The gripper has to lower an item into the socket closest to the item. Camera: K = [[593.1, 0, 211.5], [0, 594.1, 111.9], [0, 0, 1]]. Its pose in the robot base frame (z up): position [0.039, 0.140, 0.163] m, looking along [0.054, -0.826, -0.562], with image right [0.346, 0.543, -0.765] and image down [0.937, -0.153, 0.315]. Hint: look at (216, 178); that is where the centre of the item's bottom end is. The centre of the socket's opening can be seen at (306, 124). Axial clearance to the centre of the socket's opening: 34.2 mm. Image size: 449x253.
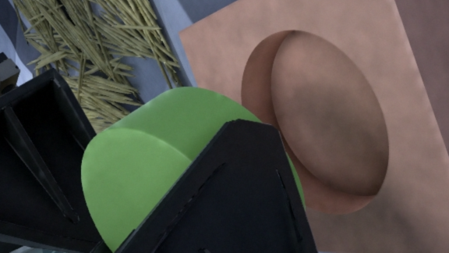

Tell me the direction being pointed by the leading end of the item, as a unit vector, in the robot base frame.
[-0.17, -0.17, -0.97]
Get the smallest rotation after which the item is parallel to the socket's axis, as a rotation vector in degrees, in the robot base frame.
[10, -10, 0]
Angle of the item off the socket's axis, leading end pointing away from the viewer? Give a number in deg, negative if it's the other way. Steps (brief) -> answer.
If it were straight, the item would be seen about 58° from end-on
It's seen about 51° from end-on
Its rear end leans 58 - 51 = 7° toward the viewer, so its leading end points away from the viewer
Final answer: 7
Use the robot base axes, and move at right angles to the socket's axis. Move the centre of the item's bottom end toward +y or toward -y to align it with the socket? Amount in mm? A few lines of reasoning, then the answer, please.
Move toward the bottom of the picture ≈ -2.2 mm, along [0.98, 0.18, 0.00]
Move away from the viewer ≈ 0.0 mm, along [0.18, -0.98, 0.00]
y: -2.2 × 0.18 + 0.0 × -0.98 = -0.4 mm
Final answer: -y, 0.4 mm
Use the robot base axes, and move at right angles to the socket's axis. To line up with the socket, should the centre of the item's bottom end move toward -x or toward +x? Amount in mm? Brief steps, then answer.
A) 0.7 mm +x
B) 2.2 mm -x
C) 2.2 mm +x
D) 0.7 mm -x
Move toward the bottom of the picture ≈ -2.2 mm, along [0.98, 0.18, 0.00]
Move away from the viewer ≈ 0.0 mm, along [0.18, -0.98, 0.00]
x: -2.2 × 0.98 + 0.0 × 0.18 = -2.2 mm
Final answer: B
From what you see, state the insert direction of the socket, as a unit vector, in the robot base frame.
[0.00, 0.00, -1.00]
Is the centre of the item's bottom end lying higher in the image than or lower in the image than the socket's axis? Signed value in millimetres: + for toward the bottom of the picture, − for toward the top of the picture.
2.2
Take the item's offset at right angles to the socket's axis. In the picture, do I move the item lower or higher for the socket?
Move it higher in the picture.
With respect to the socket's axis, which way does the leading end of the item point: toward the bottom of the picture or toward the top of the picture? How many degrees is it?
Up, 11°
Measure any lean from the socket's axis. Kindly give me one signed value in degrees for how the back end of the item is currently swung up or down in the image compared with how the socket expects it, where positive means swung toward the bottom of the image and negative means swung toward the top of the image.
+11°
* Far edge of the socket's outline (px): (255, 150)
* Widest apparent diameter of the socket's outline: 195 px
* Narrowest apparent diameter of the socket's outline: 132 px
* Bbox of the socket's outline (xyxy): [241, 30, 388, 214]
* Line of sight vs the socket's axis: 48°
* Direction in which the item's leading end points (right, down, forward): [0.59, -0.44, 0.68]
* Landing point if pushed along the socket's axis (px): (310, 131)
